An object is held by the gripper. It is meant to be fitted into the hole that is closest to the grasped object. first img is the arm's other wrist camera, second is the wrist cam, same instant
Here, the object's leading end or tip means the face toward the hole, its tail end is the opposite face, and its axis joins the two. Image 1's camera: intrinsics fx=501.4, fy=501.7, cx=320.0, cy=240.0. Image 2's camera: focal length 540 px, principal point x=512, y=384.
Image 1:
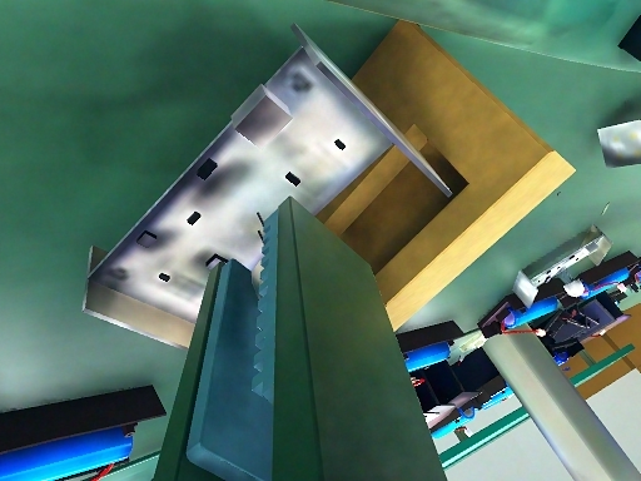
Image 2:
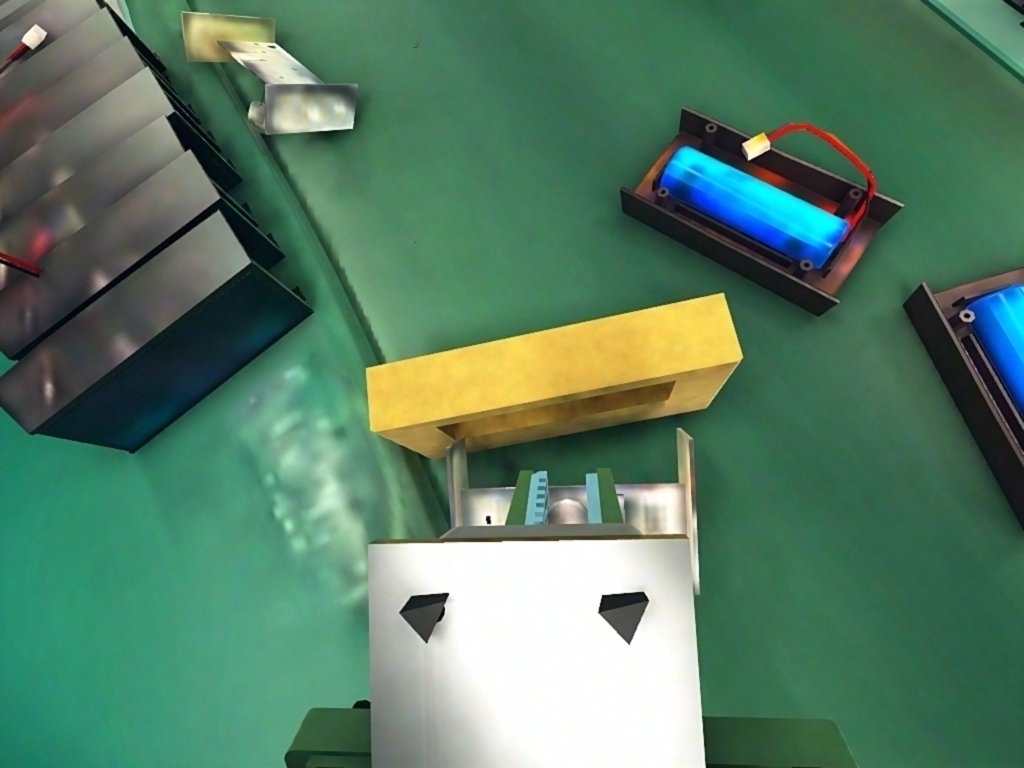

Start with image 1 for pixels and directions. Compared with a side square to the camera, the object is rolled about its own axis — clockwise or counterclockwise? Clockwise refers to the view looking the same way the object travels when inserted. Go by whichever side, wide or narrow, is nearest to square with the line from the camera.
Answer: Clockwise

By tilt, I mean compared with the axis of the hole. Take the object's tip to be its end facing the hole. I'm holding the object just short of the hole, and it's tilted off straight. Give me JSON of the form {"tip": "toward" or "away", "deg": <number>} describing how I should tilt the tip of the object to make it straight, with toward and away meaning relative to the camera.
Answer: {"tip": "away", "deg": 10}

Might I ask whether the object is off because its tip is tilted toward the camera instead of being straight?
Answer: Yes

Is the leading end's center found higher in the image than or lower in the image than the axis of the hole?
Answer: Lower

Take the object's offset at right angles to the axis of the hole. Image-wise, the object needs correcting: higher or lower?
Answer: Higher

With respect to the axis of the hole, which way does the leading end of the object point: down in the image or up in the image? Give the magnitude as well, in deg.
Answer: Down, 20°

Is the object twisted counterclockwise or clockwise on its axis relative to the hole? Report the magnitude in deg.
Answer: 0°

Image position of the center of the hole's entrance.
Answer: x=345, y=251

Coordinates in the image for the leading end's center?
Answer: x=326, y=262

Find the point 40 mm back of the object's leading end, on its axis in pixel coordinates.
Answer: x=198, y=180

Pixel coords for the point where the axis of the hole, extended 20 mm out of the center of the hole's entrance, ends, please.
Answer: x=296, y=244

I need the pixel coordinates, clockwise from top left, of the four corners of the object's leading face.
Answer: x=231, y=313, x=416, y=147, x=452, y=193, x=241, y=371

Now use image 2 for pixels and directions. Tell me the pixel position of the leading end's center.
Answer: x=566, y=437

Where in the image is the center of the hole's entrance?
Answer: x=556, y=412

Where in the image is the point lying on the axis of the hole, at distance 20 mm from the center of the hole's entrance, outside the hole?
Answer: x=568, y=477

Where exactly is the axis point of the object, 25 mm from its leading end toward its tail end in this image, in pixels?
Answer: x=571, y=519

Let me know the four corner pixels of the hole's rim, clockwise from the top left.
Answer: x=435, y=427, x=676, y=380, x=668, y=399, x=455, y=440

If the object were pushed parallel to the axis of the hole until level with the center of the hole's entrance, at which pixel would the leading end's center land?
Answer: x=561, y=409

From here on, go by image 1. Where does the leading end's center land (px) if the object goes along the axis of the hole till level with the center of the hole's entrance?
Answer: x=346, y=264
